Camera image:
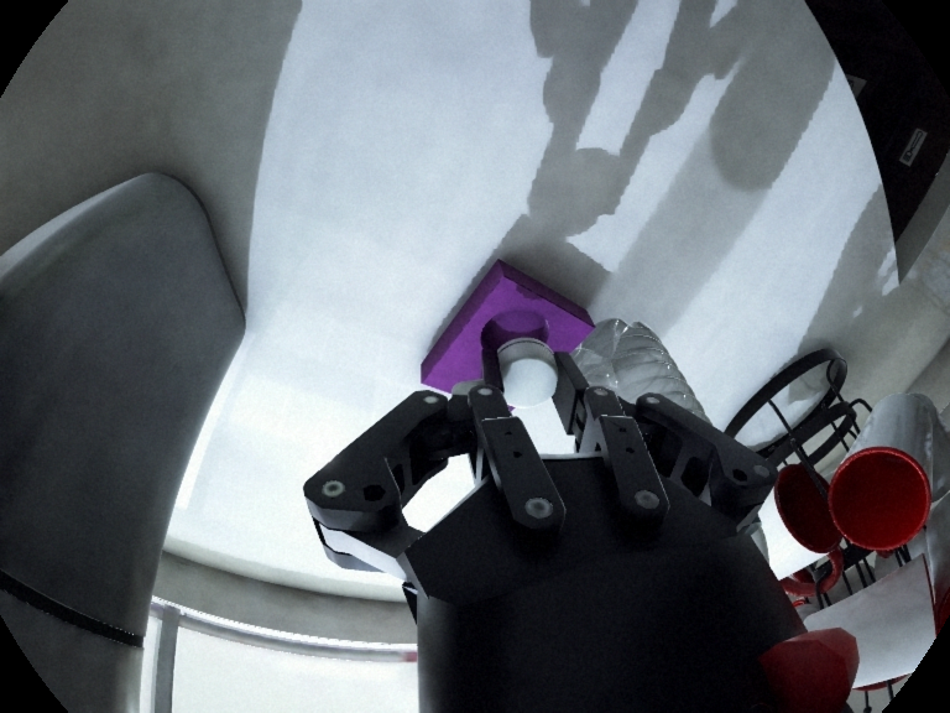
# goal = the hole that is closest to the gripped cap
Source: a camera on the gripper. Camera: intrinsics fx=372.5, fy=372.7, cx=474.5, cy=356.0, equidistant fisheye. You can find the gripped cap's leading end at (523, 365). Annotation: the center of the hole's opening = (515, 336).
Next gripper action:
Tilt the gripped cap's rear end 3° to the right and 11° further from the camera, pivoting on its leading end. Then push it straight in.
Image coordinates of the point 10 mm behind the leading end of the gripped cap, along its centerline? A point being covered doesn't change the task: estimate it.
(525, 377)
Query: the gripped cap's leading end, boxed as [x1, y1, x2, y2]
[491, 337, 555, 390]
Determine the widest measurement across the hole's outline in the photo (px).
70 px
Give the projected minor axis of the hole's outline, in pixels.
53 px
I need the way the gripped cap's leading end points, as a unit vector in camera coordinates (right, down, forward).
[0.00, -0.54, 0.84]
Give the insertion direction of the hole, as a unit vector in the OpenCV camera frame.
[-0.10, -0.67, 0.73]
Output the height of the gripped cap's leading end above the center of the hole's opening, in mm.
21.8 mm
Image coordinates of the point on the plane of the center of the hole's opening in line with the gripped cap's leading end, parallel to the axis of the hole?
(515, 335)
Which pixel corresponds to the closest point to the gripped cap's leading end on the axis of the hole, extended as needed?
(523, 365)
